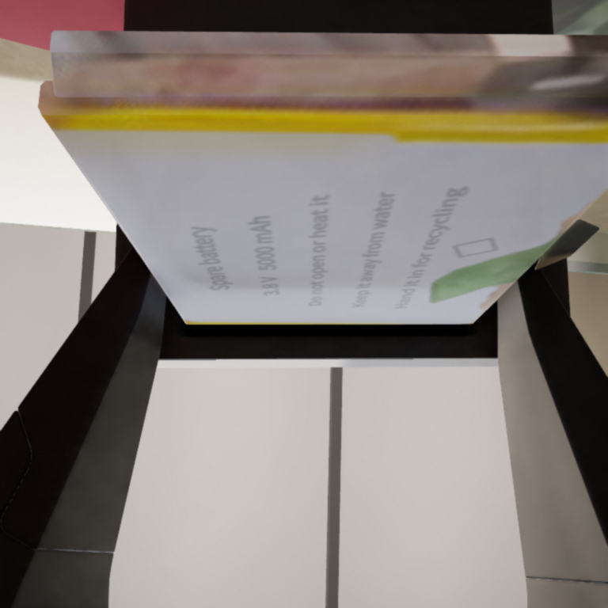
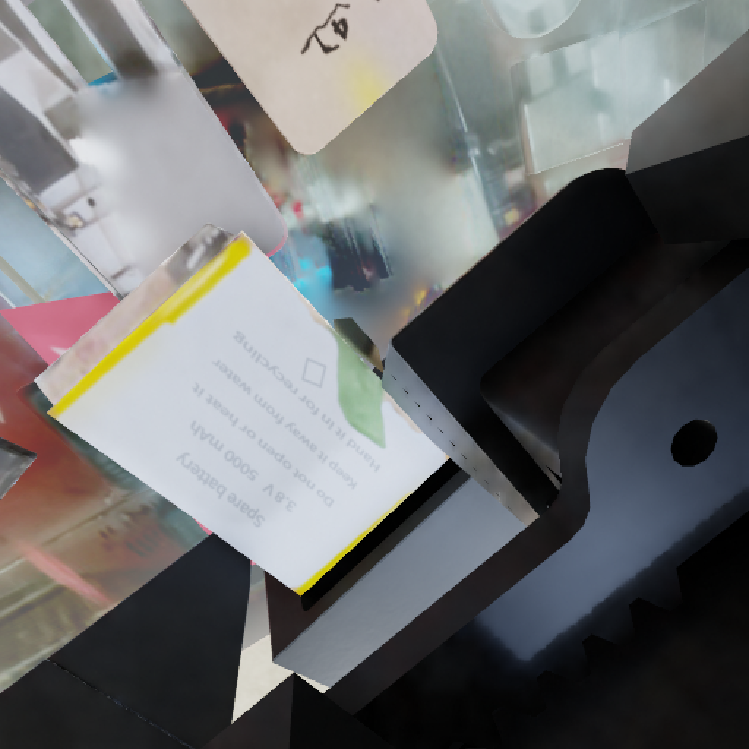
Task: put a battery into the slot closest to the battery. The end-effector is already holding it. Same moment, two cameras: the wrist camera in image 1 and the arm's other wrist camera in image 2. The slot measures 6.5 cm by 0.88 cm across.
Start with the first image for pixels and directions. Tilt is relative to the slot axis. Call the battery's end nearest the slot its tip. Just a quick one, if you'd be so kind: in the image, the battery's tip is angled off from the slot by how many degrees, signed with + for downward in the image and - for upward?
+8°
